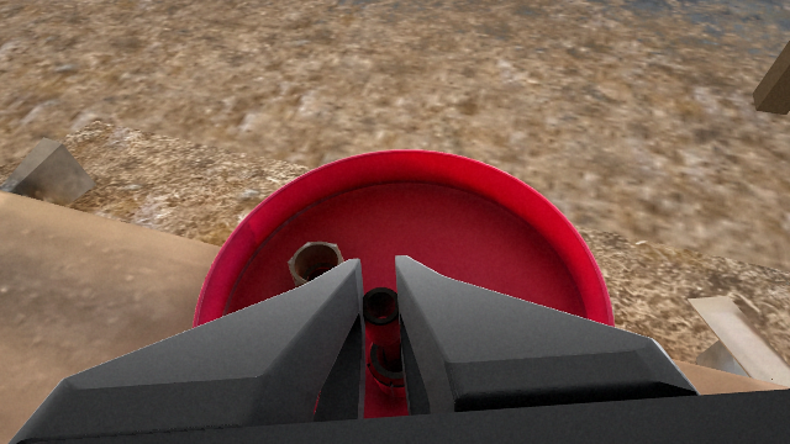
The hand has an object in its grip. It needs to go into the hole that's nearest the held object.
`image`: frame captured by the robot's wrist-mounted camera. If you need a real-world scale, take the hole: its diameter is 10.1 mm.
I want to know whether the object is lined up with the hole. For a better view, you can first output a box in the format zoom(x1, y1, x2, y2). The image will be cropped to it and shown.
zoom(320, 250, 450, 380)
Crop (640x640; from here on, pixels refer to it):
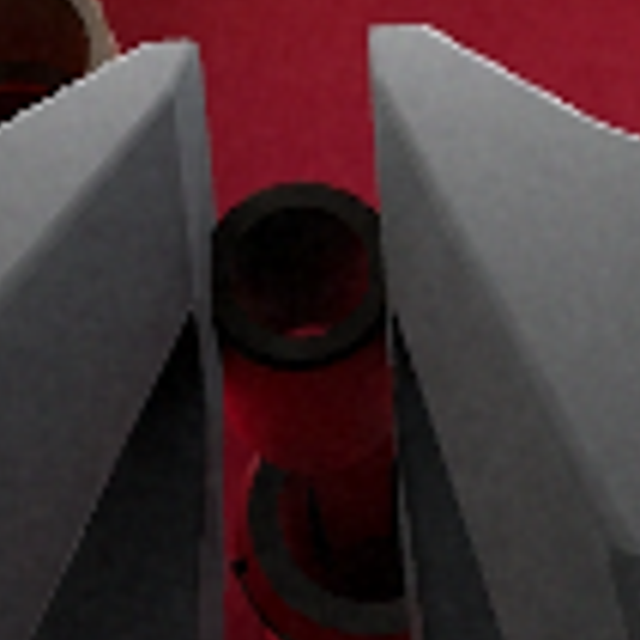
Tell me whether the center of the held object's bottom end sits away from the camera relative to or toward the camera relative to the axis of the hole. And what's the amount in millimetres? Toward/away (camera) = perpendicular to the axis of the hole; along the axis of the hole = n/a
Away, 4.5 mm
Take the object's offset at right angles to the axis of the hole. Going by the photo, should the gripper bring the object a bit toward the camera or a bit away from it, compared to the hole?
A bit toward the camera, 4.5 mm.
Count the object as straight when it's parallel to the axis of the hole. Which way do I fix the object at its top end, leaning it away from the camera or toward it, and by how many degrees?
Away from the camera, 3°
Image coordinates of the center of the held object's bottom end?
(315, 386)
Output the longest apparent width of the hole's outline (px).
191 px
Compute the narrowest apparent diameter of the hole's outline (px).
184 px
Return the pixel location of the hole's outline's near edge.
(386, 602)
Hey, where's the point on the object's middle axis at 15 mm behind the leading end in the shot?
(299, 270)
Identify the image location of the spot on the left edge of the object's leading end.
(224, 398)
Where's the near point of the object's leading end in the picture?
(325, 475)
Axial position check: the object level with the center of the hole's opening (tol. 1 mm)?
No
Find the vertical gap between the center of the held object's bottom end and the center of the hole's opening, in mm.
6.3 mm
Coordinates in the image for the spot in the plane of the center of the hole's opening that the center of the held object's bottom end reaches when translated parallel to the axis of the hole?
(322, 433)
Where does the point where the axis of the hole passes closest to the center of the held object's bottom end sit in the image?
(369, 461)
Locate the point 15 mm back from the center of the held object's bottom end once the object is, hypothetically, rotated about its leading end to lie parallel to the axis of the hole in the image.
(297, 254)
